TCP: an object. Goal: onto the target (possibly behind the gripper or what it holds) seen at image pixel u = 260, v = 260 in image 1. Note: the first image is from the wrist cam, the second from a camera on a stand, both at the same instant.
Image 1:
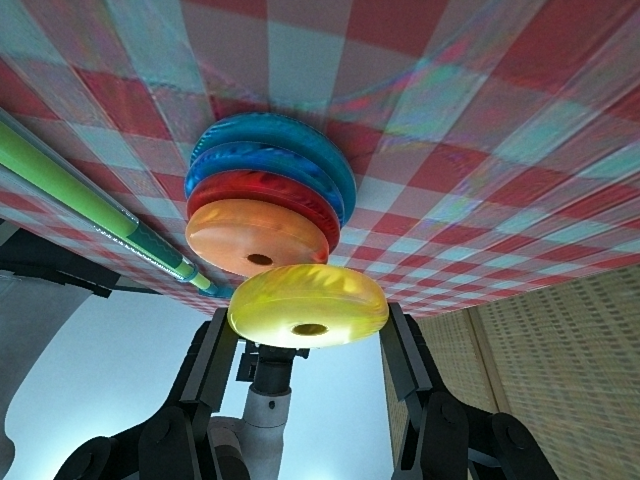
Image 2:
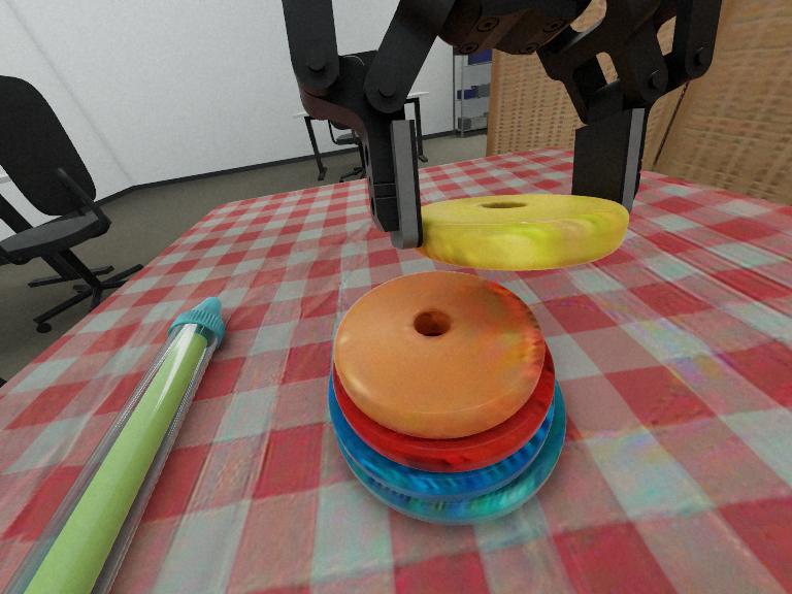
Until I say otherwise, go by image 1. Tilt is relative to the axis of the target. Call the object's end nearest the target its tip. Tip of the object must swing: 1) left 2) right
2
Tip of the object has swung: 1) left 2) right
1
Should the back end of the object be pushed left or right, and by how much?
Left, 4°
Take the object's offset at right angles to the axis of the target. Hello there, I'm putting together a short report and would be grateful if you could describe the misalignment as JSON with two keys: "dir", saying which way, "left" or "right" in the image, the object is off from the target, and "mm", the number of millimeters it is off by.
{"dir": "right", "mm": 32.6}
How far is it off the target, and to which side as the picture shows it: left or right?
32.6 mm to the right
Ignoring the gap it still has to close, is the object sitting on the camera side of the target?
Yes
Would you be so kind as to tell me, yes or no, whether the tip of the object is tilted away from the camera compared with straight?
Yes
